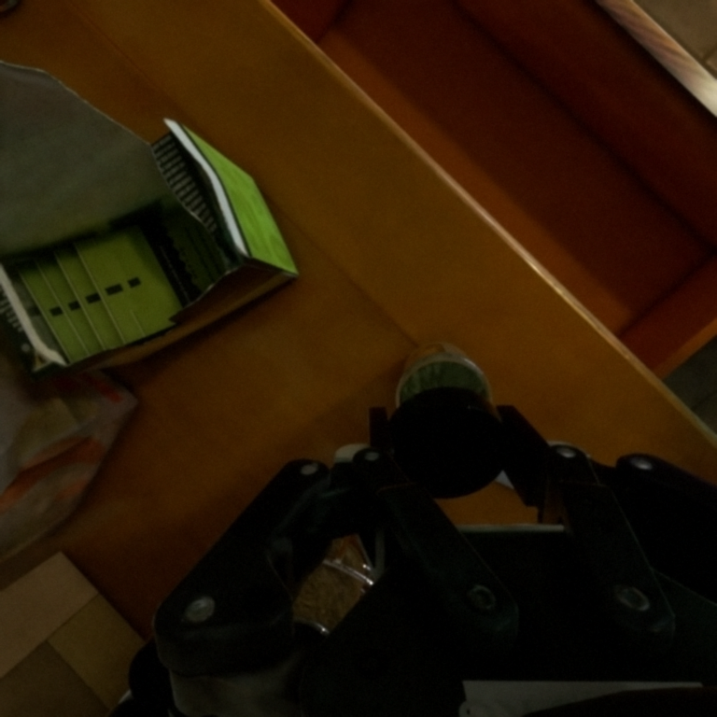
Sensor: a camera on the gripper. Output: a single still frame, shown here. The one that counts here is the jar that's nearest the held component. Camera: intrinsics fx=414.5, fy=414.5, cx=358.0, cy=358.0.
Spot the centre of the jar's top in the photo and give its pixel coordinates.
[443, 402]
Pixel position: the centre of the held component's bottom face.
[442, 434]
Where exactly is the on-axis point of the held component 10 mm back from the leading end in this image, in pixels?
[447, 452]
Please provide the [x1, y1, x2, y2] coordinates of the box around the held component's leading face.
[385, 386, 501, 477]
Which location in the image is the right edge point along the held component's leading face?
[501, 432]
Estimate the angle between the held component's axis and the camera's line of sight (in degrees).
40
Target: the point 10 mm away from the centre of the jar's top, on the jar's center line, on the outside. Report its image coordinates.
[445, 407]
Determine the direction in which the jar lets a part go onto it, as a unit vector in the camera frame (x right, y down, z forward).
[0.15, -0.11, 0.98]
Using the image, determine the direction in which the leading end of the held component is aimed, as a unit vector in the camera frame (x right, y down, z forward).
[0.01, -0.48, 0.88]
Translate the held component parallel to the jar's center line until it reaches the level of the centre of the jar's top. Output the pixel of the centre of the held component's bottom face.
[440, 420]
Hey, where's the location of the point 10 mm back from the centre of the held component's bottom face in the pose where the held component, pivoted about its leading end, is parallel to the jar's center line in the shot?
[444, 442]
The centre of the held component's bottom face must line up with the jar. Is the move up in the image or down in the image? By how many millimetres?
8 mm up
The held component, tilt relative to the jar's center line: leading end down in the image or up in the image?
Up
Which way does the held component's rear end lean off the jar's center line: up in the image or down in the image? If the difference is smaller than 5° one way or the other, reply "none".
Down
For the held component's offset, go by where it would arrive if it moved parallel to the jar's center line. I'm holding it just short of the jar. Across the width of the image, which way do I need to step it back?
To the right.
